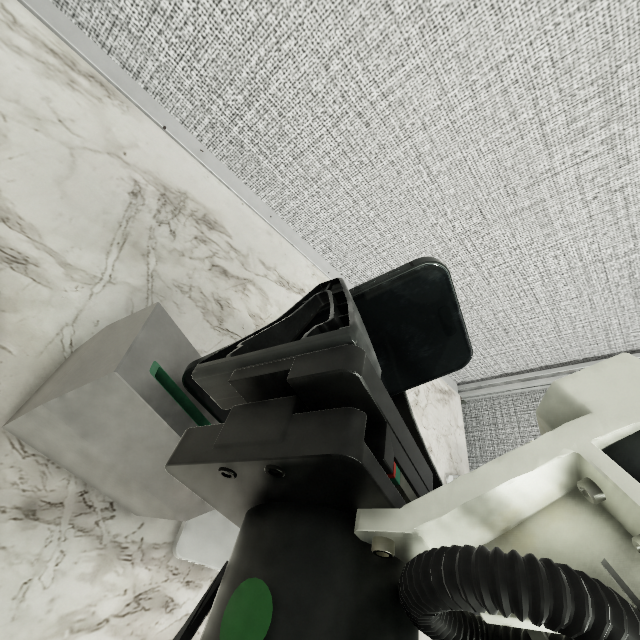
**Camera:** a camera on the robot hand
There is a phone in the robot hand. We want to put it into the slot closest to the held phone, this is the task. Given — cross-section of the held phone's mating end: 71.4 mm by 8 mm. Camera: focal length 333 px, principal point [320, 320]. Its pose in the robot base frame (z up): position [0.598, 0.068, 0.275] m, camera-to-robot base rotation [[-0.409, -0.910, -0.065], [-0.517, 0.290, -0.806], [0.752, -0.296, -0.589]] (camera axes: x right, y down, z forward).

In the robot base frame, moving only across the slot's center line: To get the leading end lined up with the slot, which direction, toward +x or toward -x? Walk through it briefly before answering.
Move toward the bottom of the picture ≈ -1.8 mm, along [-0.98, 0.16, 0.10]
Move further from the camera ≈ -10.4 mm, along [-0.19, -0.83, -0.52]
x: -1.8 × -0.98 + -10.4 × -0.19 = 3.7 mm
So: +x
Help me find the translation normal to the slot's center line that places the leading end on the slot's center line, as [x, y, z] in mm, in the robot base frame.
[3.8, 8.3, 5.2]
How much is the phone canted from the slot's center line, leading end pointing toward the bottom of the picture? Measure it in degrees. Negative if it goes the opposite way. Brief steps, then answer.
Leading end at [214, 413]
50 mm back along its center line: [290, 381]
If it were straight, that would be at [292, 379]
The difference has a component of 0.7 px toward the bottom of the picture
At about 1.79 px/mm, that's 0.7 / 1.79 = 0.4 mm
Its rear end leans asin(0.4 / 50) = 0° that way
So: 0
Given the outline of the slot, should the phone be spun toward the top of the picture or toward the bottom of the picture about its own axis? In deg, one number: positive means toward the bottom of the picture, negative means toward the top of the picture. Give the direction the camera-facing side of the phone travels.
-1
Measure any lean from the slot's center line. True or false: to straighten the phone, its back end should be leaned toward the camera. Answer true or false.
false
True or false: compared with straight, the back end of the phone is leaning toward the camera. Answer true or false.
true
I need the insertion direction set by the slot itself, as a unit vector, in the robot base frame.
[0.00, 0.53, -0.85]
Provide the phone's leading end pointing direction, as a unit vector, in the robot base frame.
[-0.01, 0.43, -0.90]
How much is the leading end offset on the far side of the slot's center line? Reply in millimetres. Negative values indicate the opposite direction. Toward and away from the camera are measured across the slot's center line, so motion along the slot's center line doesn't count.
10.4
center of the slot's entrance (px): [197, 417]
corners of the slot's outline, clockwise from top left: [159, 365], [232, 448], [231, 461], [154, 376]
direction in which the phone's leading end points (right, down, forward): [-0.90, 0.41, 0.18]
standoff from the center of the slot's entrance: 4.6 mm
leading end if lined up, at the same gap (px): [205, 413]
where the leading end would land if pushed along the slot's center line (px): [207, 416]
